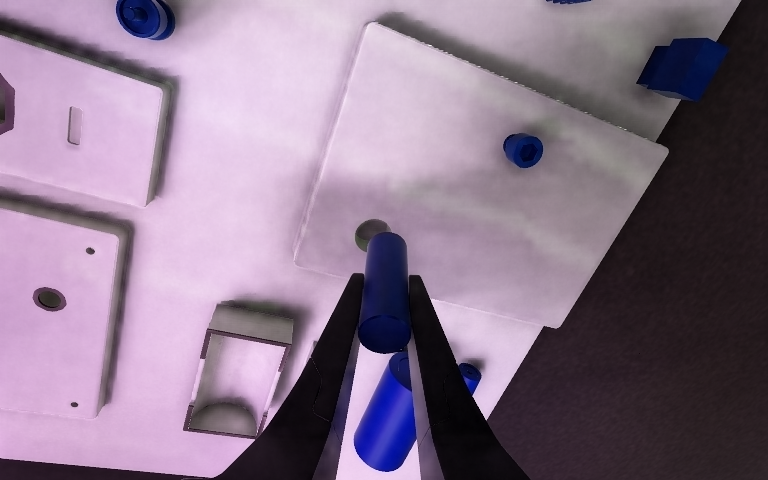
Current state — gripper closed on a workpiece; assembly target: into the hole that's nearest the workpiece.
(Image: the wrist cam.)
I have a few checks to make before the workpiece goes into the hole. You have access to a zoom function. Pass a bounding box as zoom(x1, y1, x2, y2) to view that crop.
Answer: zoom(280, 140, 520, 380)
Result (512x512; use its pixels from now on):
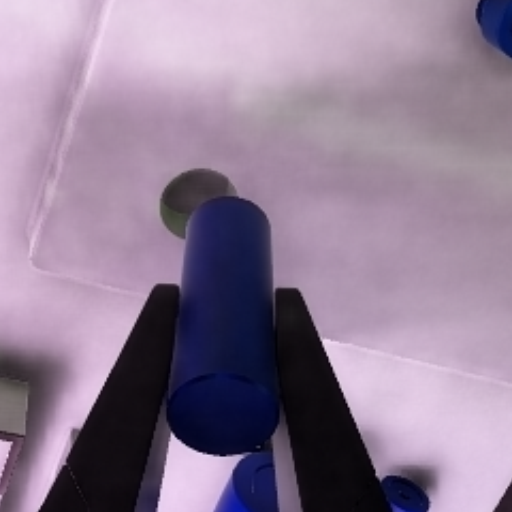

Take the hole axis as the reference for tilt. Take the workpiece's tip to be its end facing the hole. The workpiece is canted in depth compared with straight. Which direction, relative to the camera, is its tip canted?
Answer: Toward the camera

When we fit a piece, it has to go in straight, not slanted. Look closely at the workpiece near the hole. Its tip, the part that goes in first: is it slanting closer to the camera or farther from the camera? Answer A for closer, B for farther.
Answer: A
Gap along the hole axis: 21 mm

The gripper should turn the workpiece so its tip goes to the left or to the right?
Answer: So the tip goes to the left.

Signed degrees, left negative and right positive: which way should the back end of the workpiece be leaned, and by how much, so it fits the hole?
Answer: +11.1°
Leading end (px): (228, 231)
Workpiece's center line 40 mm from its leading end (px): (224, 374)

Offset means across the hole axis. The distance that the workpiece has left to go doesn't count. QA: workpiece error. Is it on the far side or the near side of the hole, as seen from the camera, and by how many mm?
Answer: Near side, 3 mm

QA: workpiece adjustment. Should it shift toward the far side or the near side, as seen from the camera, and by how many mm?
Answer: Far side, 3 mm

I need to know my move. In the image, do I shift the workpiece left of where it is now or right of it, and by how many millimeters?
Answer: Left of it, 4 mm
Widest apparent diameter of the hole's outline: 79 px
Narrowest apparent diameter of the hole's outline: 71 px
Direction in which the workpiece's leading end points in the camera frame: [0.02, -0.52, 0.85]

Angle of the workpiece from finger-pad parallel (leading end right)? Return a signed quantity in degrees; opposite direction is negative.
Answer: -0.1
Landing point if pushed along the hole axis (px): (213, 186)
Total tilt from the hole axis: 11.6°
